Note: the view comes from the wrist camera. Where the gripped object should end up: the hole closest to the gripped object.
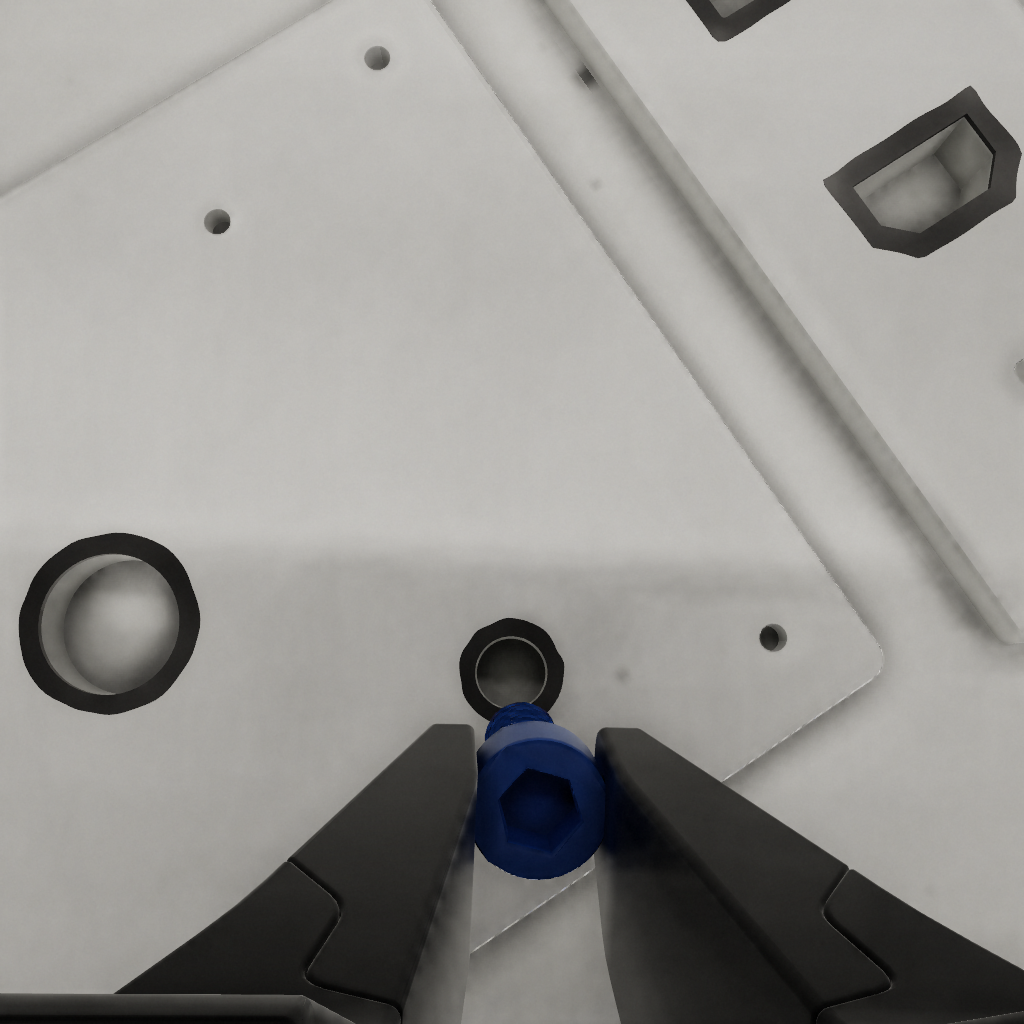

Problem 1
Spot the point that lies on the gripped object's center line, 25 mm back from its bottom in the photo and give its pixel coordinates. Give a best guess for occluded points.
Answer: (538, 797)
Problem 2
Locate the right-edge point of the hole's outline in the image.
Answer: (548, 672)
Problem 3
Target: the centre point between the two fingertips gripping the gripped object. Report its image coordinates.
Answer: (519, 777)
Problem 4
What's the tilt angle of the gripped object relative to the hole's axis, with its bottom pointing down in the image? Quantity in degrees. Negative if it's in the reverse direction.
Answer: -10
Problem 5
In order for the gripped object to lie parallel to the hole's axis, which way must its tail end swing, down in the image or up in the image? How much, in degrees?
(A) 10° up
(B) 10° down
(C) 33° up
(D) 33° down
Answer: A
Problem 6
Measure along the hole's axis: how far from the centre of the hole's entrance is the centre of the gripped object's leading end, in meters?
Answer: Can't tell exactly from nearly end-on: probably 0.0000 to 0.0100 m. A side view would settle it.
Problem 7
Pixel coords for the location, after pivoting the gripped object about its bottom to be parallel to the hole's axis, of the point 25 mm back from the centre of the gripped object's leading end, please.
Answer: (523, 749)
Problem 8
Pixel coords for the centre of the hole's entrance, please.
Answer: (511, 672)
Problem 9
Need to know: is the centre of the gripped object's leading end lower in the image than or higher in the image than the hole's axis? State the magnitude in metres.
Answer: lower, 0.0073 m
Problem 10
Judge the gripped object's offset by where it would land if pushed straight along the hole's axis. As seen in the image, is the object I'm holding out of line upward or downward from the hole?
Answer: downward
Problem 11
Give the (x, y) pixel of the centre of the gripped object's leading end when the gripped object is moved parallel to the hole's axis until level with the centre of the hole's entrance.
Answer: (520, 734)
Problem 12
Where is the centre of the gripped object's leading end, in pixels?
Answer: (520, 736)
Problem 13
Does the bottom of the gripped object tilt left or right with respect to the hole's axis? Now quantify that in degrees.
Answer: left, 3°
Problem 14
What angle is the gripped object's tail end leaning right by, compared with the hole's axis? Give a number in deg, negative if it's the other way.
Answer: +3
